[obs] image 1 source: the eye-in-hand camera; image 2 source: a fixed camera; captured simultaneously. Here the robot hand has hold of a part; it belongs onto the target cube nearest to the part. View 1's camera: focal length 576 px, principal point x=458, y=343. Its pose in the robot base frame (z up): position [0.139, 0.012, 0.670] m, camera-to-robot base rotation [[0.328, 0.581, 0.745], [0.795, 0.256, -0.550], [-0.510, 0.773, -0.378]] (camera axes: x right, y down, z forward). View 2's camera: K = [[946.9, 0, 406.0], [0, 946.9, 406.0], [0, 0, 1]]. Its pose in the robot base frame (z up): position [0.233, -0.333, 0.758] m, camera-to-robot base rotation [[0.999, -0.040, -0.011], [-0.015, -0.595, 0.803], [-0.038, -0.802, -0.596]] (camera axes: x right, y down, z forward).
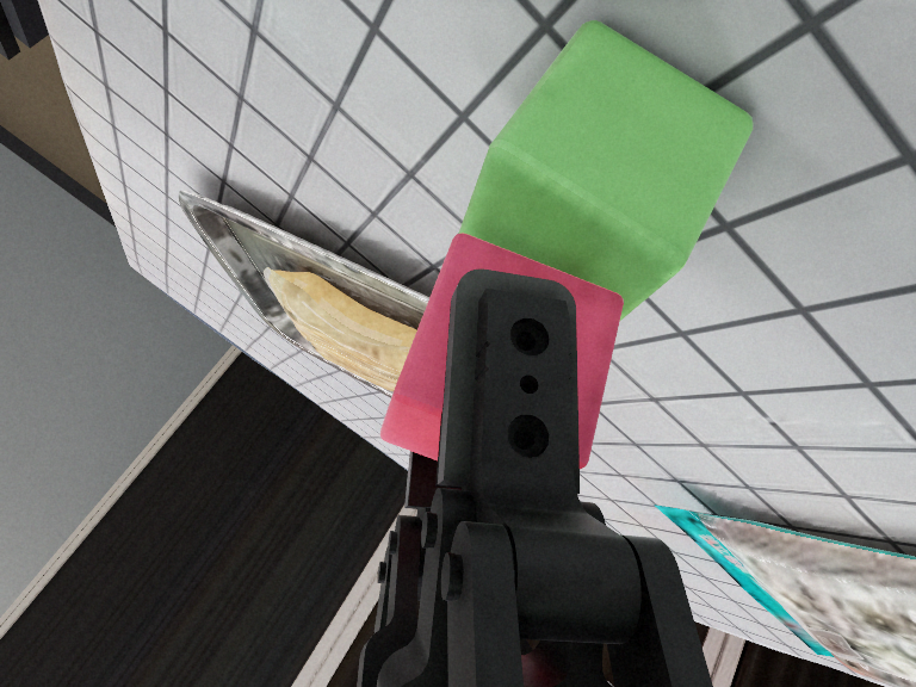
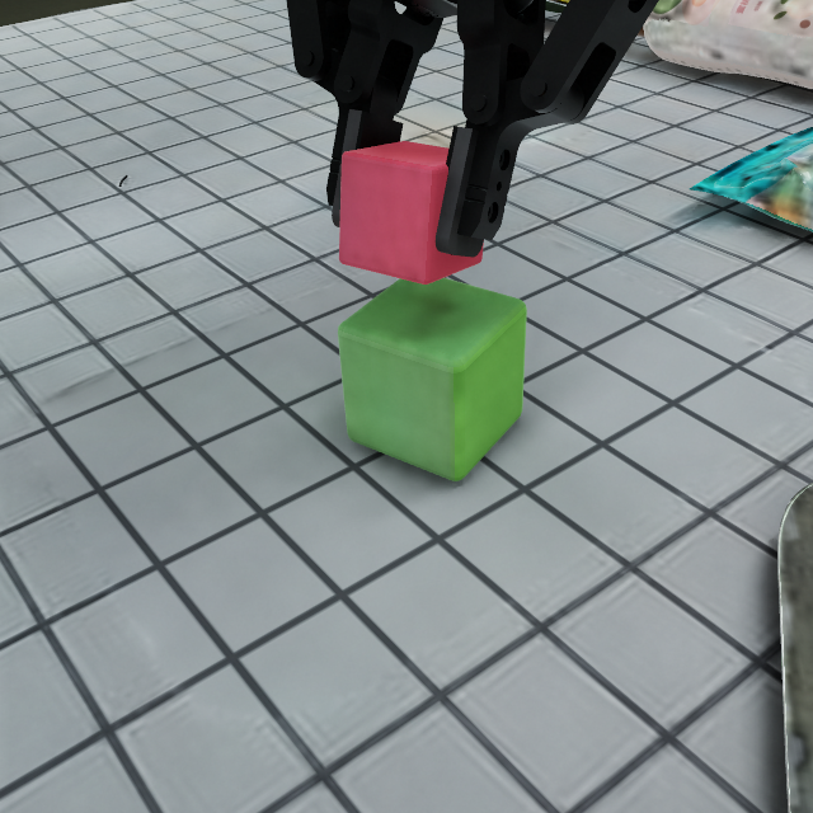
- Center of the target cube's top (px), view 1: x=546, y=263
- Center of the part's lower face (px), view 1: x=517, y=299
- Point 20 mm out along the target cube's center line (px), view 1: x=507, y=325
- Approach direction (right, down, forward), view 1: [0.51, -0.77, 0.38]
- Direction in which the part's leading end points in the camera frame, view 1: [0.30, -0.86, 0.41]
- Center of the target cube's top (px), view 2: x=432, y=310
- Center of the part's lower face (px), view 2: x=411, y=263
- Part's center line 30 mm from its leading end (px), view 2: x=416, y=173
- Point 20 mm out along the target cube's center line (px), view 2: x=431, y=258
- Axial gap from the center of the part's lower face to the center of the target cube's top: 16.8 mm
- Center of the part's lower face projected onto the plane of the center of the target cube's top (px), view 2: x=413, y=307
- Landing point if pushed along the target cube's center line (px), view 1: x=551, y=246

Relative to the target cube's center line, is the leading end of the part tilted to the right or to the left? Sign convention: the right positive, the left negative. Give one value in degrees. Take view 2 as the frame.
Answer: -5

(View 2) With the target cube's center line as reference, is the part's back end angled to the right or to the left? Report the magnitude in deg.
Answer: Right, 5 degrees

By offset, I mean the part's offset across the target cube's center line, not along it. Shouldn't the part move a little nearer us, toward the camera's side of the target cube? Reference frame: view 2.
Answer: Yes

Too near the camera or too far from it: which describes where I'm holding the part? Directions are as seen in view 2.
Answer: Too far from it.

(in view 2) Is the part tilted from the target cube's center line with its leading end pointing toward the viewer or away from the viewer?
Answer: Toward

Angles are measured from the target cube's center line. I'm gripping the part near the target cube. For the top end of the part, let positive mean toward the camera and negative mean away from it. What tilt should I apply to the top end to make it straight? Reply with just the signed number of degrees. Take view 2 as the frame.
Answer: 12

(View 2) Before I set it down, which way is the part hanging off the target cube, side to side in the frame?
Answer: Left
